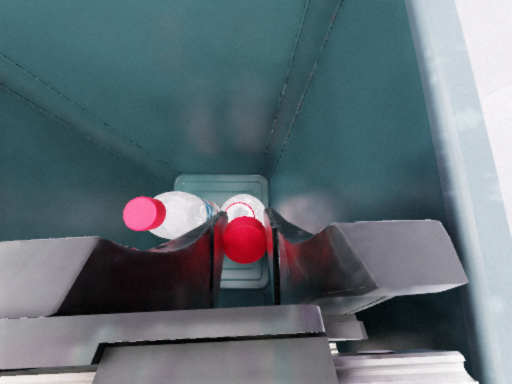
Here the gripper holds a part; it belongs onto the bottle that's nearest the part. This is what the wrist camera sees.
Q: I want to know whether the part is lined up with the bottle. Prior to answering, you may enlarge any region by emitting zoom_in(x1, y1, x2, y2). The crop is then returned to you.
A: zoom_in(200, 180, 310, 290)
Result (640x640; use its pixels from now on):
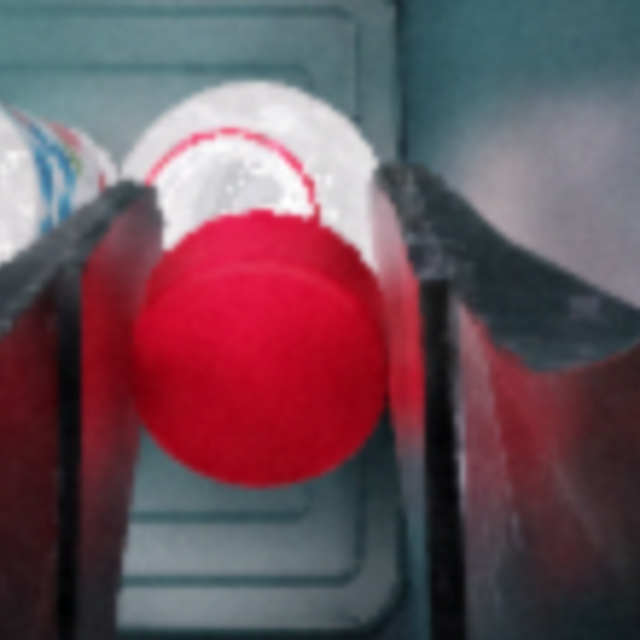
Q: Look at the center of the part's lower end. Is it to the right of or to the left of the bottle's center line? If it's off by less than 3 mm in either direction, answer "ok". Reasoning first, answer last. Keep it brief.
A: Leading end at [264, 321], bottle at [220, 221]
Gap along the axis ≈ 26.6 mm
Pushed straight on, it lands at [274, 305]
Its miss has a component of 55.0 px to the right
Scale that way ≈ 6.42 px/mm
Offset = 55.0 / 6.42 = 8.6 mm
Answer: right
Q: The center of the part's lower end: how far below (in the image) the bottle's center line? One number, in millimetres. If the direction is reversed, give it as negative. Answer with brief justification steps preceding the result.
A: Leading end at [264, 321], bottle at [220, 221]
Gap along the axis ≈ 26.6 mm
Pushed straight on, it lands at [274, 305]
Its miss has a component of 84.0 px toward the bottom of the picture
Scale that way ≈ 6.53 px/mm
Offset = 84.0 / 6.53 = 12.9 mm
Answer: 12.9
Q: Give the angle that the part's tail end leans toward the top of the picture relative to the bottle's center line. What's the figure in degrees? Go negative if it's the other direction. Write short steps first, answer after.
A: Leading end at [264, 321]
10 mm back along its center line: [259, 364]
If it were straight, that would be at [259, 329]
The difference has a component of 36.6 px toward the bottom of the picture
At about 8.63 px/mm, that's 36.6 / 8.63 = 4.2 mm
Its tail end leans asin(4.2 / 10) = 25° that way, so its leading end points toward the top of the picture
Answer: -25
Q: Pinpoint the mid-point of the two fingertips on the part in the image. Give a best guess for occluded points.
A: [258, 148]
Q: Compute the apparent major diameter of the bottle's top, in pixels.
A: 161
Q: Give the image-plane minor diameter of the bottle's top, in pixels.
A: 156
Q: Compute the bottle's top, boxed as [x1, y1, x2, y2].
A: [141, 141, 299, 301]
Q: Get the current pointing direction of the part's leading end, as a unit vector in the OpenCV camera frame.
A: [0.00, -0.28, 0.96]
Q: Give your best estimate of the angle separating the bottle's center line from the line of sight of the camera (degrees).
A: 6
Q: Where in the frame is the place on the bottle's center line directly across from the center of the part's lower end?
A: [200, 220]
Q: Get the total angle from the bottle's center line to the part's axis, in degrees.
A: 25
